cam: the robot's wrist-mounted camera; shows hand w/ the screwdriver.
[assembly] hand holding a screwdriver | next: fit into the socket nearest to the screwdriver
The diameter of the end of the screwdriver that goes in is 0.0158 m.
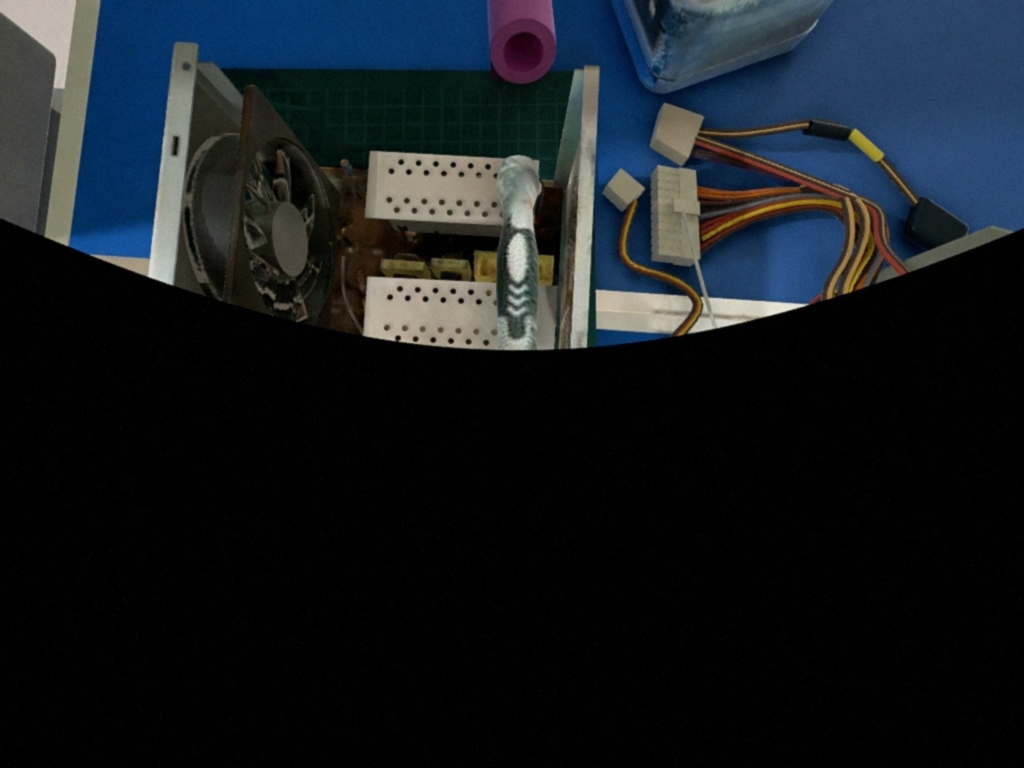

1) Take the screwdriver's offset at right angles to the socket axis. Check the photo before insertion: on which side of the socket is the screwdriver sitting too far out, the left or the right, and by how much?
The left, 5 mm
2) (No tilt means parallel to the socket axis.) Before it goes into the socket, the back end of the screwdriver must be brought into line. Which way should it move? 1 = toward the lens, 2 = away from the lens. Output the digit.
1
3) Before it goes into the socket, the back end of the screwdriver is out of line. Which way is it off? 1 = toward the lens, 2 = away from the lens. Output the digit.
2
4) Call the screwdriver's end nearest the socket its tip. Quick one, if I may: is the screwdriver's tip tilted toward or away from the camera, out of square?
Toward
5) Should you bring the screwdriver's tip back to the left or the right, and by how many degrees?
The left, 4°
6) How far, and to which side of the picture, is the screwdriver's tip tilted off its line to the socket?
4° to the right
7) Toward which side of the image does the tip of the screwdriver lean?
Right
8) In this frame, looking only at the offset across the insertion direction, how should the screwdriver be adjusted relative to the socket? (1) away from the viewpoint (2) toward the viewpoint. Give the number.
1
